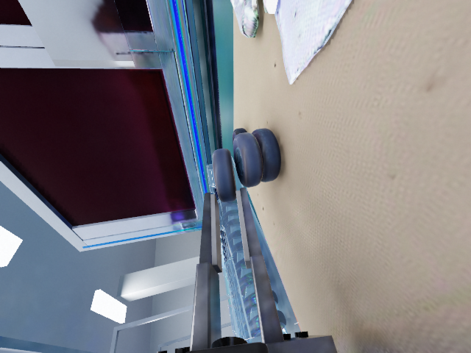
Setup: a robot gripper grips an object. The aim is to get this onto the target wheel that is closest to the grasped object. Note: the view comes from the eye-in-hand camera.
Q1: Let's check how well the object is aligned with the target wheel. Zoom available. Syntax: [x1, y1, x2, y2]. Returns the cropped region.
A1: [200, 120, 310, 230]
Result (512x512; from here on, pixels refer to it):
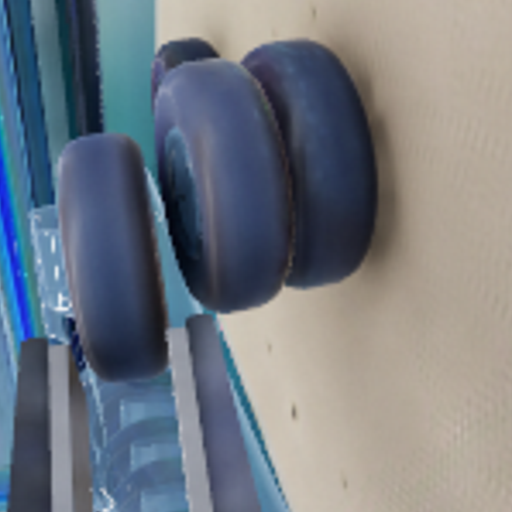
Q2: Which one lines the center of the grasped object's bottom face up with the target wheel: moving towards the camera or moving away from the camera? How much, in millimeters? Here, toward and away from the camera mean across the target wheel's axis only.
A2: Unclear from this view: somewhere between 12 mm towards and 1 mm away. A closer look or another angle would help.
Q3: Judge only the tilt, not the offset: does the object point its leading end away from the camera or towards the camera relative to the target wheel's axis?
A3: Towards
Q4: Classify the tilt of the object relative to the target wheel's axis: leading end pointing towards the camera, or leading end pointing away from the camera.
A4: Towards
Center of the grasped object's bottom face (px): (158, 252)
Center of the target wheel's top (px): (177, 193)
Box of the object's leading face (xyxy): [141, 137, 175, 367]
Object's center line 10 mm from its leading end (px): (102, 260)
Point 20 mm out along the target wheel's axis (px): (61, 212)
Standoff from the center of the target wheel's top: 4 mm
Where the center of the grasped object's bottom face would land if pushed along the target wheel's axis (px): (182, 248)
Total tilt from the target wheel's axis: 11 degrees
